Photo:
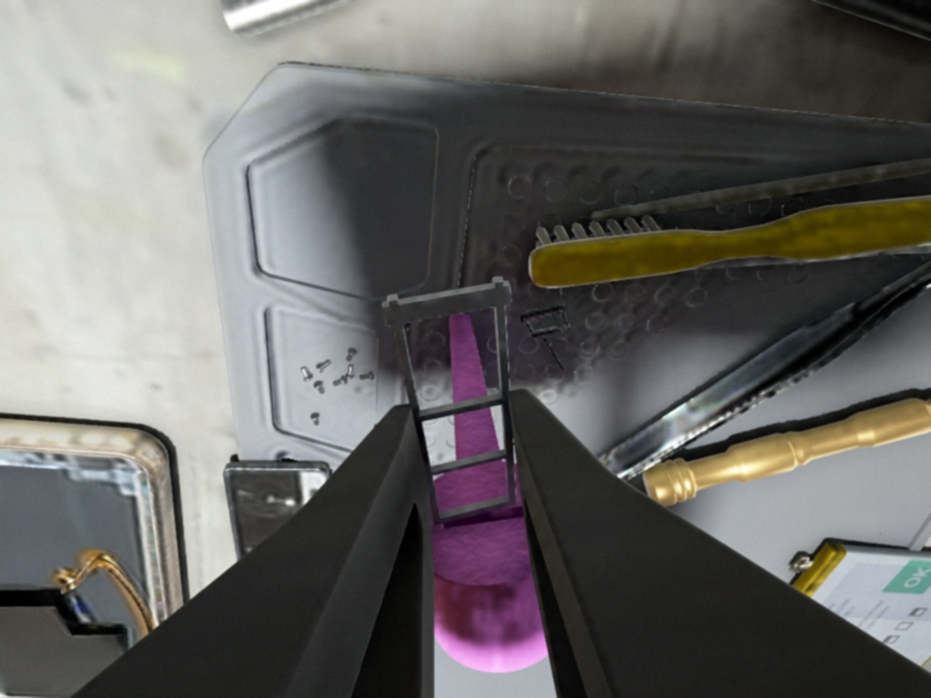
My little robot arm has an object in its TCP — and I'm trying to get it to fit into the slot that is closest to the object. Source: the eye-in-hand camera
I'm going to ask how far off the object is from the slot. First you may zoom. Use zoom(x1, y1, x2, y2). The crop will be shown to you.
zoom(270, 200, 650, 580)
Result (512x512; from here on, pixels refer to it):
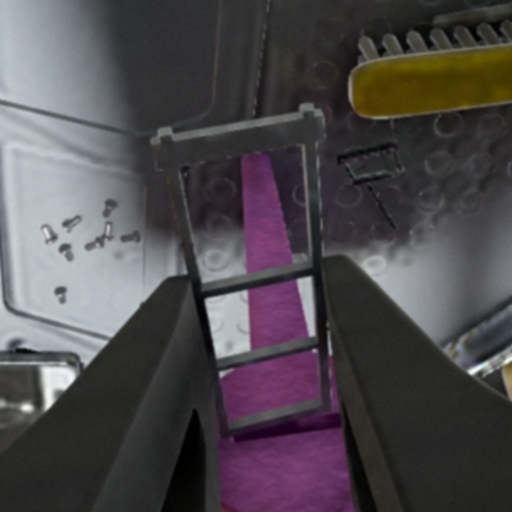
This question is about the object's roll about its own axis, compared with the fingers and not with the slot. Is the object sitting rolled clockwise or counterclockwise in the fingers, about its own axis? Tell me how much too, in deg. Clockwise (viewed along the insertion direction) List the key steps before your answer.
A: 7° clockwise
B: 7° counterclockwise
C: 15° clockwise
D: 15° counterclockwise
Across its leading end, its midline runs from (219, 435) to (333, 412)
Square in the fingers, that would run from (219, 430) to (334, 418)
So it's rolled about 7° counterclockwise
=> B
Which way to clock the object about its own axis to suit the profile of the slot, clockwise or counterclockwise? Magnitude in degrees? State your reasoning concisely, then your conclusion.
Across its leading end, its midline runs from (219, 435) to (333, 412)
Matched to the slot, that would run from (219, 432) to (334, 416)
So it's rolled about 5° counterclockwise
=> clockwise, 5°
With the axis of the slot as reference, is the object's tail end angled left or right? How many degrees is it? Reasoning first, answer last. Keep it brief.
Leading end at (276, 424)
30 mm back along its center line: (248, 224)
If it were straight, that would be at (243, 226)
The difference has a component of 4.7 px right
At about 9.73 px/mm, that's 4.7 / 9.73 = 0.5 mm
Its tail end leans asin(0.5 / 30) = 1° that way, so its leading end points left
=> right, 1°
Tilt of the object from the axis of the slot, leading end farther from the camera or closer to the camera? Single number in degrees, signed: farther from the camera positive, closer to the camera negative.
0
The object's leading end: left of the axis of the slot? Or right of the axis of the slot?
left
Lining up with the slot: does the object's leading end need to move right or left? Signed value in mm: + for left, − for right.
-1.8
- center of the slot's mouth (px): (291, 426)
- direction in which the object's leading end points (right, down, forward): [0.11, 0.83, 0.55]
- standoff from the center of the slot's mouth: 1.1 mm
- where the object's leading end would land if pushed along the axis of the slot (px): (277, 430)
